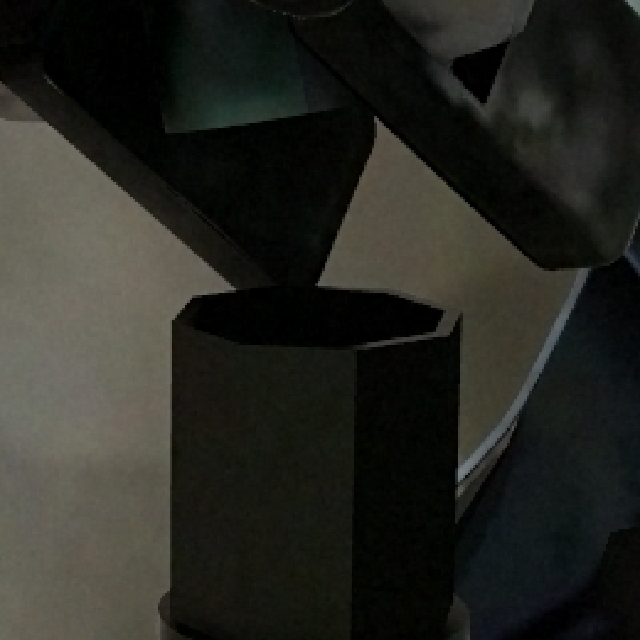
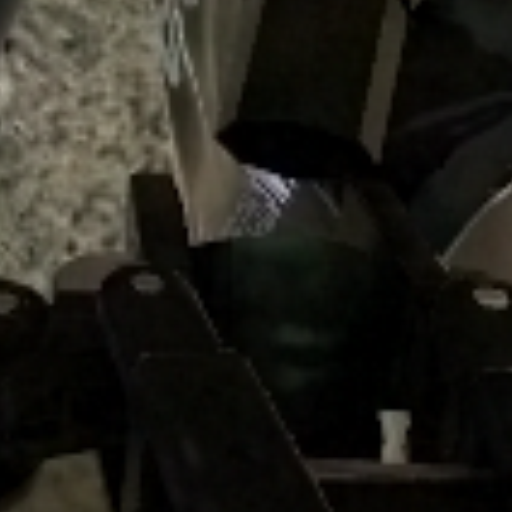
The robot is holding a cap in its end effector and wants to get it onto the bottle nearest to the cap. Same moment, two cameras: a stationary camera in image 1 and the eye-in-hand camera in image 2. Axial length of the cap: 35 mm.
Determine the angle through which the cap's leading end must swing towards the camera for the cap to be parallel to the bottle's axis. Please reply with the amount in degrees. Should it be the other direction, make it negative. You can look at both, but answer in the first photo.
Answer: -7
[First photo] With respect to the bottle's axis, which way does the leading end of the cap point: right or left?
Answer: right
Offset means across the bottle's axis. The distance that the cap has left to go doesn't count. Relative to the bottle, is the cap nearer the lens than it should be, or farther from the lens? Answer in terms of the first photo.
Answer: Farther
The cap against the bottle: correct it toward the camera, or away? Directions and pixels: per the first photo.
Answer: toward the camera
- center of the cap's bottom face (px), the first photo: (343, 100)
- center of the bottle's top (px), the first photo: (318, 315)
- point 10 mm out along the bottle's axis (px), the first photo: (320, 200)
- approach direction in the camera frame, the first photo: [-0.01, 0.96, 0.27]
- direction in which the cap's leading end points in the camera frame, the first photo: [0.18, 0.97, 0.14]
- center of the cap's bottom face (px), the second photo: (268, 265)
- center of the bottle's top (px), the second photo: (293, 151)
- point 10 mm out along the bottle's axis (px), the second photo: (280, 209)
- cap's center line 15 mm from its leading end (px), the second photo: (271, 360)
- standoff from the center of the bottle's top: 18.1 mm
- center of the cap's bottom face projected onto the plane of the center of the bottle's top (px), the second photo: (292, 159)
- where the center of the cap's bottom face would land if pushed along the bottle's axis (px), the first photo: (339, 308)
